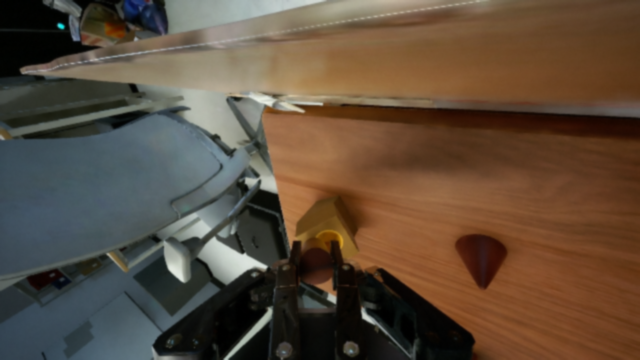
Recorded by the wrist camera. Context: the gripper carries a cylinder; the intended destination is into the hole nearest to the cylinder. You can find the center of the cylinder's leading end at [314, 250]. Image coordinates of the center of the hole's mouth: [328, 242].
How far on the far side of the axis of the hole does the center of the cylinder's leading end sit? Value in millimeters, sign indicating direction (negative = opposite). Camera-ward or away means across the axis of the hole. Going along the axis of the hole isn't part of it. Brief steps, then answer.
Leading end at [314, 250], hole at [328, 242]
Gap along the axis ≈ 7.0 mm
Pushed straight in, it lands at [314, 246]
Its miss has a component of 1.9 px away from the camera
Scale that way ≈ 0.77 px/mm
Offset = 1.9 / 0.77 = 2.5 mm
So: +2.5
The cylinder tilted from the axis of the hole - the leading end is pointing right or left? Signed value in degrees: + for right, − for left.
-3
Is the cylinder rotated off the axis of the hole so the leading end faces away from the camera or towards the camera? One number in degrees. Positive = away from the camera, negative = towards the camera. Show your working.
If it were straight, the cylinder would be seen about 37° from end-on
It's seen about 10° from end-on
Its back end leans 37 - 10 = 27° towards the camera, so its leading end points away from the camera
So: +27
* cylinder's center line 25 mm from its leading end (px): [314, 255]
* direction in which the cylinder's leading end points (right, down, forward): [-0.05, 0.15, 0.99]
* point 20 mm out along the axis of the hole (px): [330, 254]
